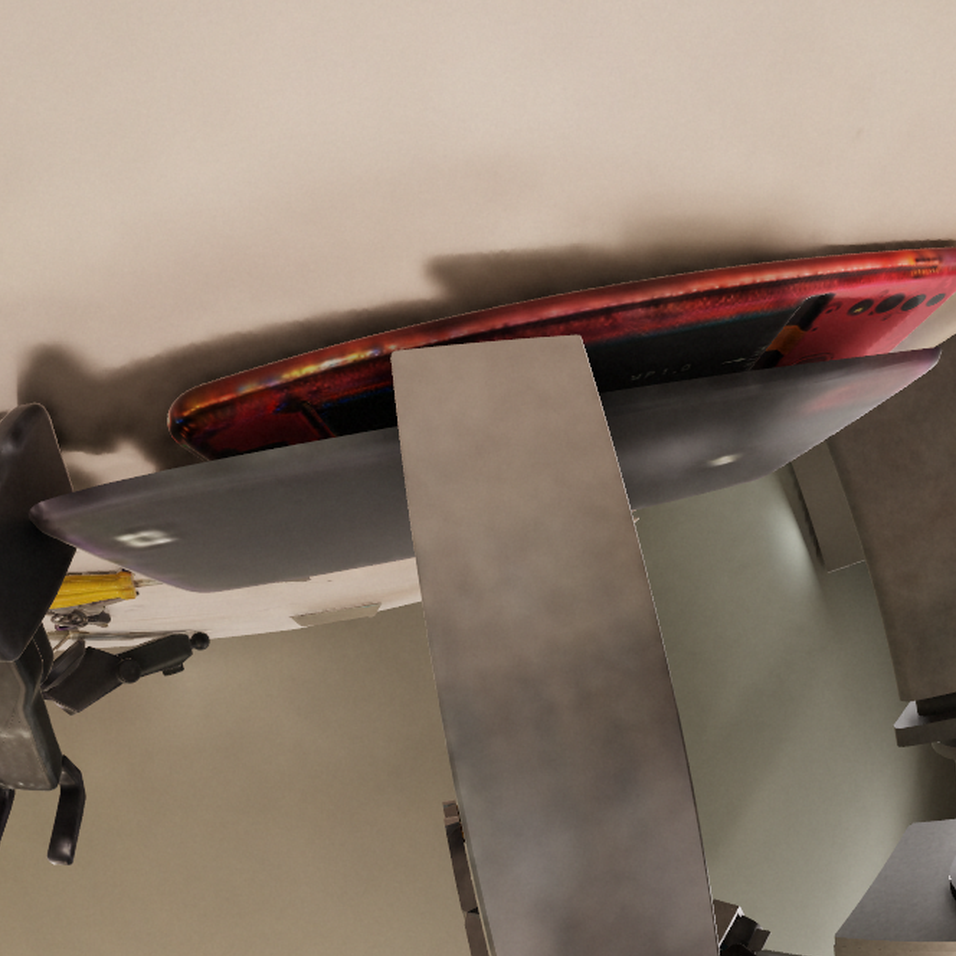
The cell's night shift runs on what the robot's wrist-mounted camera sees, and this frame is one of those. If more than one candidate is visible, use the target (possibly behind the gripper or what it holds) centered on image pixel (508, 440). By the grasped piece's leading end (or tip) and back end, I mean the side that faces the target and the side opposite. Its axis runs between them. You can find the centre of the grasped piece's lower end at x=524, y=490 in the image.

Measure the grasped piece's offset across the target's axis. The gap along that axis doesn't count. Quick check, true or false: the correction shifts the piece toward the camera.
False
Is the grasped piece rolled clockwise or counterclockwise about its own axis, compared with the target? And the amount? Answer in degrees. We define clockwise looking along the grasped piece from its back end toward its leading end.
7.5 degrees clockwise
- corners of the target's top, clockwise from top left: x=165, y=439, x=815, y=297, x=693, y=443, x=316, y=532
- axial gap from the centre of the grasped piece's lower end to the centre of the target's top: 12 mm
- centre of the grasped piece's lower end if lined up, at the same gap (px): x=522, y=495
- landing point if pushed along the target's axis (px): x=509, y=434
